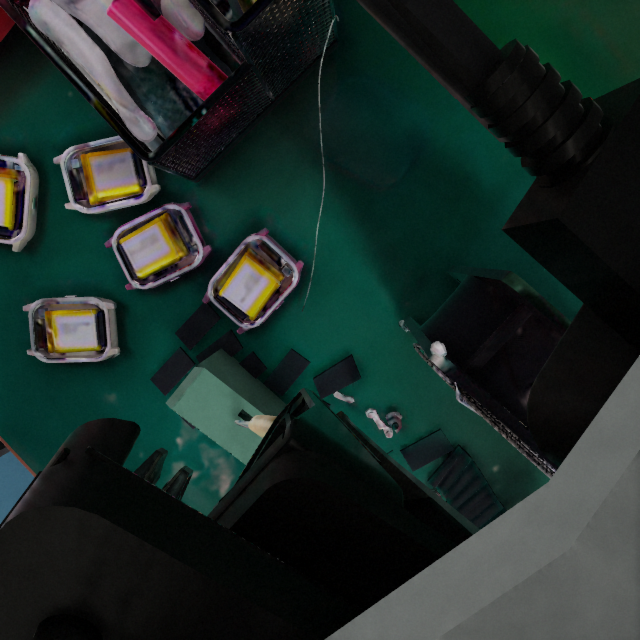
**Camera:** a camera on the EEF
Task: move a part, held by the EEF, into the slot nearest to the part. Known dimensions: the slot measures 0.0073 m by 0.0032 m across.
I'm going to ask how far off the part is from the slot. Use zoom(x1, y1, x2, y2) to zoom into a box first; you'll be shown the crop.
zoom(190, 360, 290, 460)
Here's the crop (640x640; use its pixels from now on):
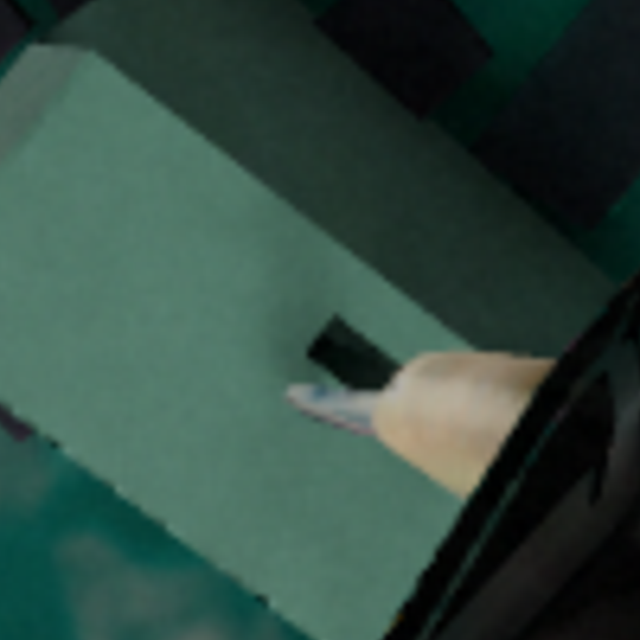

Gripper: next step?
Tilt the part's back end 2.1° left and 3.4° down in the image, pivoting on its leading end. Roll it 2.4° clockwise, as seen from its back end. Shift the part 4.1 mm right and 2.0 mm up in the image. Then guide it straight in.

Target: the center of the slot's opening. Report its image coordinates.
(362, 367)

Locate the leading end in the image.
(304, 403)

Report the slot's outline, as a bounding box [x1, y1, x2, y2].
[303, 313, 421, 421]

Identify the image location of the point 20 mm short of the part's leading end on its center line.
(380, 418)

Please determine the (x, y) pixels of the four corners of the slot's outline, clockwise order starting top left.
(334, 313), (421, 381), (391, 421), (303, 354)

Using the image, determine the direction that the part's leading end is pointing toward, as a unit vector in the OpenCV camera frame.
[-0.36, 0.13, 0.92]

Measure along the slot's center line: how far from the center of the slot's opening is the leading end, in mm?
Can't tell exactly when looking along the axis: about 0 to 7 mm. A look from the side would settle it.

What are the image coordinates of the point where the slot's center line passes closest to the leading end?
(367, 370)

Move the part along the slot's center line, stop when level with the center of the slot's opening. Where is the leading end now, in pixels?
(299, 401)

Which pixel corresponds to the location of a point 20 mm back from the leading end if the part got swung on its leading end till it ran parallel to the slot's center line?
(368, 439)
